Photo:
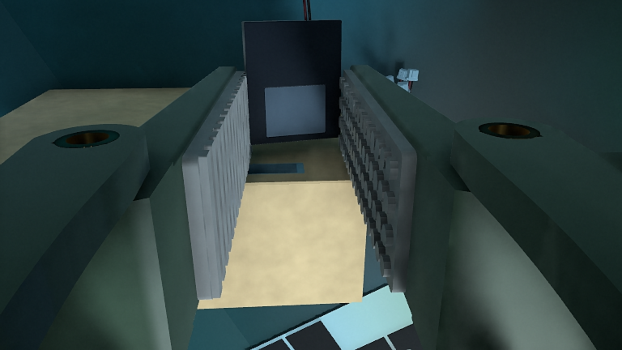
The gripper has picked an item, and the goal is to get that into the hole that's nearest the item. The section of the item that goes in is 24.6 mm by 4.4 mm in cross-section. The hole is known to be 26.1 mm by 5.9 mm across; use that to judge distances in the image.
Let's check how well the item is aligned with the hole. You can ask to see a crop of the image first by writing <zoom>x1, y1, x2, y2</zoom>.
<zoom>130, 0, 420, 290</zoom>
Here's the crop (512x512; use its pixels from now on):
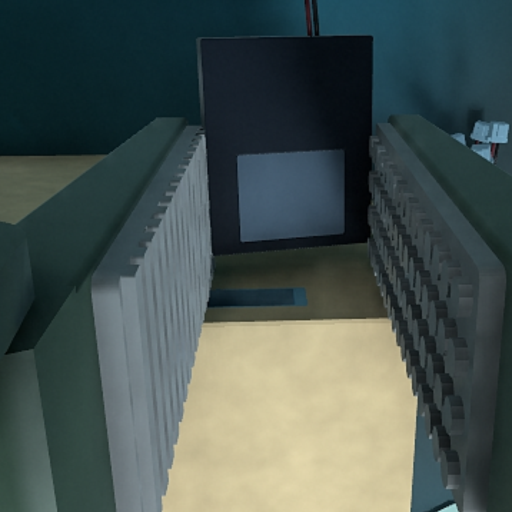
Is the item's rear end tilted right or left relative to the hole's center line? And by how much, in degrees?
0 degrees
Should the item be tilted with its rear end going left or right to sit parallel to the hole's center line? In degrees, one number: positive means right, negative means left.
0
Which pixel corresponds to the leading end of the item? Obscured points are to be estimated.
(290,245)
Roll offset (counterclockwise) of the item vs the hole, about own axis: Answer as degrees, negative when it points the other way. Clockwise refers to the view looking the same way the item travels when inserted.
12
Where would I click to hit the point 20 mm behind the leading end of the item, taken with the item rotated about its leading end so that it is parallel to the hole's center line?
(288,114)
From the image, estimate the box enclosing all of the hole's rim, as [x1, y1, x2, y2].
[114, 288, 296, 309]
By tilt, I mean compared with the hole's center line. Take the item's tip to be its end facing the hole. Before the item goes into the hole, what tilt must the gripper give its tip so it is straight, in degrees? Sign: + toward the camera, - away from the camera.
-5°
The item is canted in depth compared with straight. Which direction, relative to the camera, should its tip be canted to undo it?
Away from the camera
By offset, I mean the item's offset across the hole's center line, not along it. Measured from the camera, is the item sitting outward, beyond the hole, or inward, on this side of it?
Outward
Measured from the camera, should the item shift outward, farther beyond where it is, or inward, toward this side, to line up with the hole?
Inward
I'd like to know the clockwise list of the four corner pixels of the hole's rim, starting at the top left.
(121,292), (295,288), (296,304), (114,309)
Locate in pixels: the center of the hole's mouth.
(207,298)
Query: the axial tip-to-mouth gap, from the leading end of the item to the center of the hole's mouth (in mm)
5
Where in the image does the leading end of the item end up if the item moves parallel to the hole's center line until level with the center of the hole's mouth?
(290,278)
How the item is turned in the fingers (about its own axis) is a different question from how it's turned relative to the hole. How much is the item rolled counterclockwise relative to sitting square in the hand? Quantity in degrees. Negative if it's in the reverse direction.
13
